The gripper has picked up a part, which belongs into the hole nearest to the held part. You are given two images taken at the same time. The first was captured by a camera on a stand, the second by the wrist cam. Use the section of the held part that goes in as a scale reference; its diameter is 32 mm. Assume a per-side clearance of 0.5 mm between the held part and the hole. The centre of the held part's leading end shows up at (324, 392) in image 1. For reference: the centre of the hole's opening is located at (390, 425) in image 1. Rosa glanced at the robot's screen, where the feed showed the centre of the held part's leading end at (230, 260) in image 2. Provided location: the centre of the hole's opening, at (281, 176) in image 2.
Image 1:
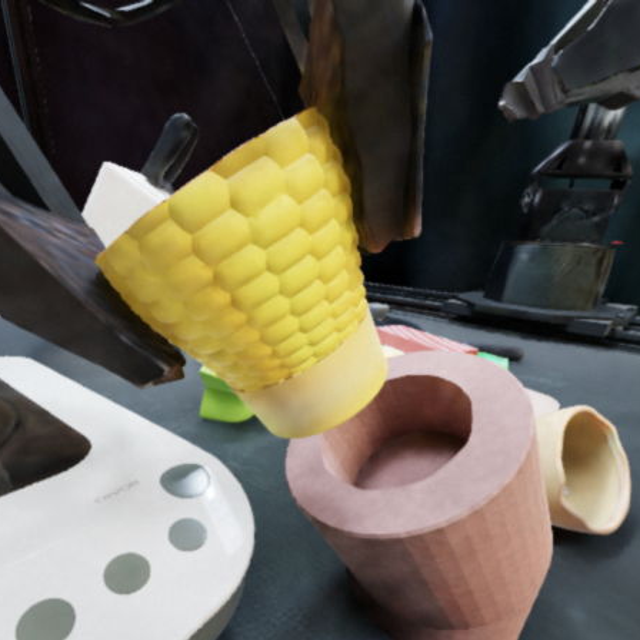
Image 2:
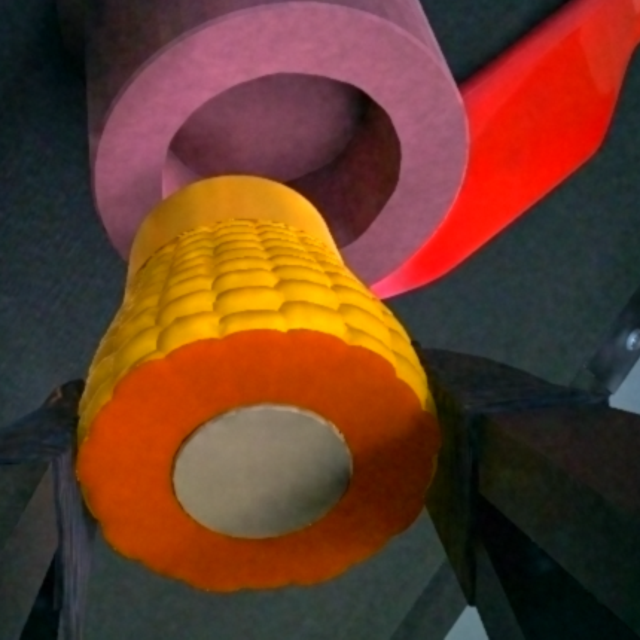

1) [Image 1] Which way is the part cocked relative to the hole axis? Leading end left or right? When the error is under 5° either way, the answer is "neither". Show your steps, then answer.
Leading end at (324, 392)
30 mm back along its center line: (238, 247)
If it were straight, that would be at (242, 248)
The difference has a component of 4.6 px left
At about 6.51 px/mm, that's 4.6 / 6.51 = 0.7 mm
Its rear end leans asin(0.7 / 30) = 1° that way, so its leading end points right
Final answer: neither
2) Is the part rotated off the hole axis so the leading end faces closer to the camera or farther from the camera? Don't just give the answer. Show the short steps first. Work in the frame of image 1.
If it were straight, the part would be seen about 57° from end-on
It's seen about 62° from end-on
Its rear end leans 62 - 57 = 5° farther from the camera, so its leading end points closer to the camera
Final answer: closer
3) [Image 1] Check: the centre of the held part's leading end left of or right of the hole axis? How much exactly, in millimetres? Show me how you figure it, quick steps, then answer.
Leading end at (324, 392), hole at (390, 425)
Gap along the axis ≈ 15.9 mm
Pushed straight in, it lands at (354, 445)
Its miss has a component of 40.5 px left
Scale that way ≈ 4.68 px/mm
Offset = 40.5 / 4.68 = 8.7 mm
Final answer: 8.7 mm left
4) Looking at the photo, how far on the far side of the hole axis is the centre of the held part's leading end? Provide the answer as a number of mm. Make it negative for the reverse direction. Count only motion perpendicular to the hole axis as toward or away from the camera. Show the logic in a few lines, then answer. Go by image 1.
Image 1: leading end at (324, 392), hole at (390, 425)
Image 2: leading end at (230, 260), hole at (281, 176)
Let g be the gap along the axis, d the offset away from image 1's camera, and s the offset to the right in image 1
s ≈ -8.6 mm
In image 1 it looks 10.8 mm out along the axis: 0.74 g + 0.67 d + 0.05 s = 10.8
In image 2 it looks 9.0 mm out along the axis: 0.6 g - 0.79 d + 0.14 s = 9.0
Solving: g = 15.9 mm, d = -0.8 mm
Final answer: -0.8
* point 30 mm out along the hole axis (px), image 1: (334, 307)
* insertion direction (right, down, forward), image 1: [0.47, 0.70, 0.54]
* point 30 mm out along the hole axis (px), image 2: (315, 323)
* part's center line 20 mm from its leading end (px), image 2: (244, 357)
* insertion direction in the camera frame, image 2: [-0.07, -0.67, 0.74]
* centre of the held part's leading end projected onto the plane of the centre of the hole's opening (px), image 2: (218, 186)
